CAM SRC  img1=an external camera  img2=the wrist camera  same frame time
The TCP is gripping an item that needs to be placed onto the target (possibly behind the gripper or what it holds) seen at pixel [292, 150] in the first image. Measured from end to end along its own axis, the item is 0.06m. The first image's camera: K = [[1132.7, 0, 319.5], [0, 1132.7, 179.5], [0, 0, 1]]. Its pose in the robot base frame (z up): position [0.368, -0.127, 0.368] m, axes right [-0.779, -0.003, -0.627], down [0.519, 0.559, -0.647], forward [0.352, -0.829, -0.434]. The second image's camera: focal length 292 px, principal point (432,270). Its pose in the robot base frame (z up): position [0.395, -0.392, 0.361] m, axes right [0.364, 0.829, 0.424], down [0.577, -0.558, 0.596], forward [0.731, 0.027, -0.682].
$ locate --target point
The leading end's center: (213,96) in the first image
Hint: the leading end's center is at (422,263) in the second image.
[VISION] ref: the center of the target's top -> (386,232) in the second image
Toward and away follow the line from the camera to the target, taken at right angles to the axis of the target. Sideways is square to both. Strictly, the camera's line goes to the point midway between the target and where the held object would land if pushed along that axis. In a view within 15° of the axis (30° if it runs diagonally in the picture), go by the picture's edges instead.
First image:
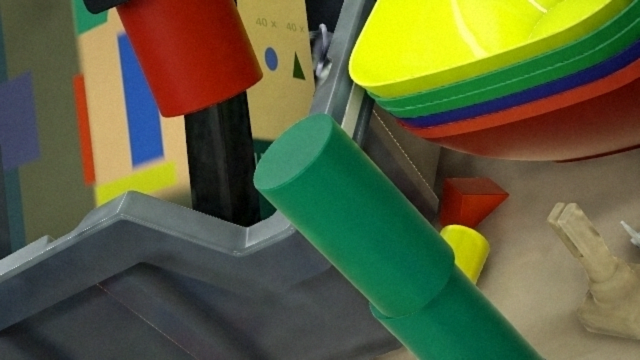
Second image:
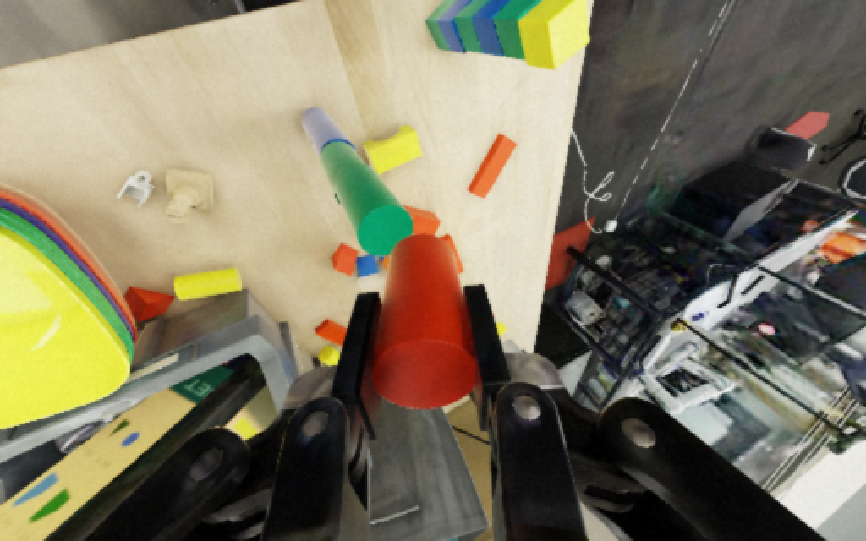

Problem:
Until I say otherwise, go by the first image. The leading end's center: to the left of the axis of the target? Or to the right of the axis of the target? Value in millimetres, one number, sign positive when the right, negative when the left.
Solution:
-5.1
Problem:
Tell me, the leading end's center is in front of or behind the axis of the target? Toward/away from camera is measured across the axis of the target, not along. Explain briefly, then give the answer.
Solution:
The first image: leading end at (213,96), target at (292,150)
The second image: leading end at (422,263), target at (386,232)
Let g be the gap along the axis, d the offset away from the first image's camera, and s the offset to the right in the first image
s ≈ -5.1 mm
In the first image it looks 25.2 mm out along the axis: 0.92 g + 0.4 d = 25.2
In the second image it looks 6.1 mm across the axis (right is positive): -0.89 d - 0.45 s = 6.1
Solving: g = 29.3 mm, d = -4.3 mm
Final answer: in front
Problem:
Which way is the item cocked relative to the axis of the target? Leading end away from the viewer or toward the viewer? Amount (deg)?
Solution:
toward, 10°
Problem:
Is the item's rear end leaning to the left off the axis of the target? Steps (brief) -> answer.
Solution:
Leading end at (213,96)
20 mm back along its center line: (184,26)
If it were straight, that would be at (161,44)
The difference has a component of 28.6 px to the right
At about 3.82 px/mm, that's 28.6 / 3.82 = 7.5 mm
Its rear end leans asin(7.5 / 20) = 22° that way, so its leading end points to the left
Final answer: no
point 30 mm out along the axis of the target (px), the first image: (221,77)
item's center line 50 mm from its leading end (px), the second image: (424,351)
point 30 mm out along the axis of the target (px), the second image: (408,267)
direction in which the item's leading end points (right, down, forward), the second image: [-0.04, -0.55, 0.84]
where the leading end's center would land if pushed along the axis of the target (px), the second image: (399,229)
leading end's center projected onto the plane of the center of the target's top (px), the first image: (283,167)
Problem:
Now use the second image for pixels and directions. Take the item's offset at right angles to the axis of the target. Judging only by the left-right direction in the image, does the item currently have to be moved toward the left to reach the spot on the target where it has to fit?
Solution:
Yes
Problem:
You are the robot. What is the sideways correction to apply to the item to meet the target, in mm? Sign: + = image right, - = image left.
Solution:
-6.0 mm
